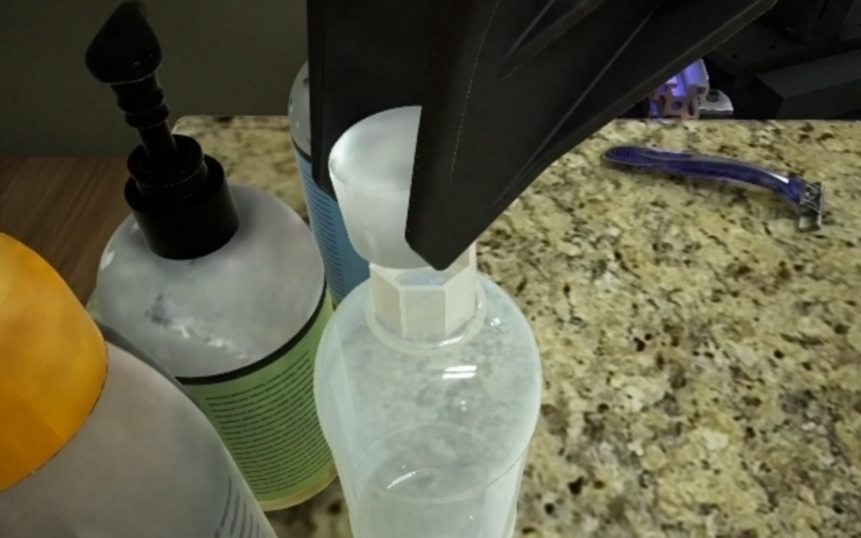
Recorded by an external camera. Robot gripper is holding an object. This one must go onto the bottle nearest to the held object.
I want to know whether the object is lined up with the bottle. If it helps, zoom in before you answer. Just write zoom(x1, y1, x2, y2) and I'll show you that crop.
zoom(290, 90, 510, 310)
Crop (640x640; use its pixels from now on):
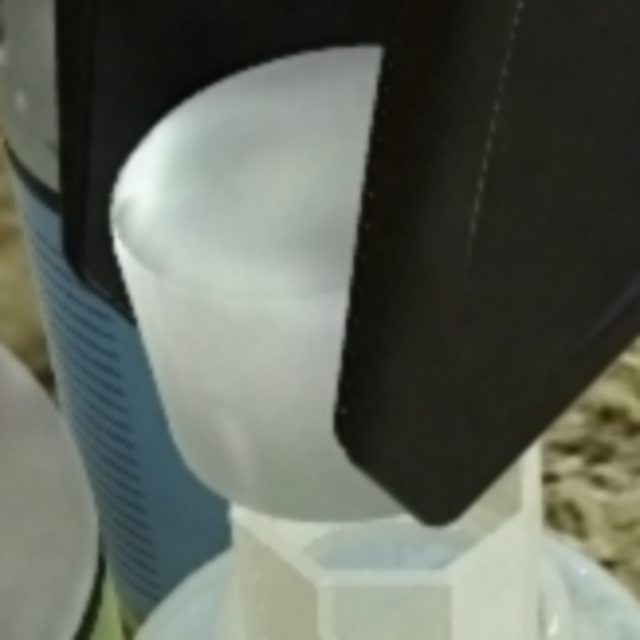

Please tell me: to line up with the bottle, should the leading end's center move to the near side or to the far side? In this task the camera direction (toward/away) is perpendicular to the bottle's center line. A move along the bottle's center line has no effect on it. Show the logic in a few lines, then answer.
Leading end at [370, 382], bottle at [387, 468]
Gap along the axis ≈ 4.4 mm
Pushed straight on, it lands at [372, 426]
Its miss has a component of 42.9 px to the far side
Scale that way ≈ 9.98 px/mm
Offset = 42.9 / 9.98 = 4.3 mm
=> Near side

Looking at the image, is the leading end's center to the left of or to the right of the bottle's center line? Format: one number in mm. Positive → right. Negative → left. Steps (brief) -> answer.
Leading end at [370, 382], bottle at [387, 468]
Gap along the axis ≈ 4.4 mm
Pushed straight on, it lands at [372, 426]
Its miss has a component of 13.5 px left
Scale that way ≈ 13.87 px/mm
Offset = 13.5 / 13.87 = 1.0 mm
=> -1.0

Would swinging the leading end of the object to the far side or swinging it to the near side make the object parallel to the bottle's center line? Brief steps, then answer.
If it were straight, the object would be seen about 46° from end-on
It's seen about 51° from end-on
Its top leans 51 - 46 = 5° to the far side, so its leading end points to the near side
=> Far side

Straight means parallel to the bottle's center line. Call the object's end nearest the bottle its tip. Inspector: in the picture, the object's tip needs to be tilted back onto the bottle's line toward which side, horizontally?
Left

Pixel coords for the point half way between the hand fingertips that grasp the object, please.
[251, 395]

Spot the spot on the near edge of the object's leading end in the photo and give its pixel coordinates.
[373, 523]

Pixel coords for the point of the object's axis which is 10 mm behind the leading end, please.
[344, 270]

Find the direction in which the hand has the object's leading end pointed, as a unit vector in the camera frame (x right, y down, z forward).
[0.16, 0.71, 0.69]

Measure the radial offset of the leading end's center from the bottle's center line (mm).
4.4
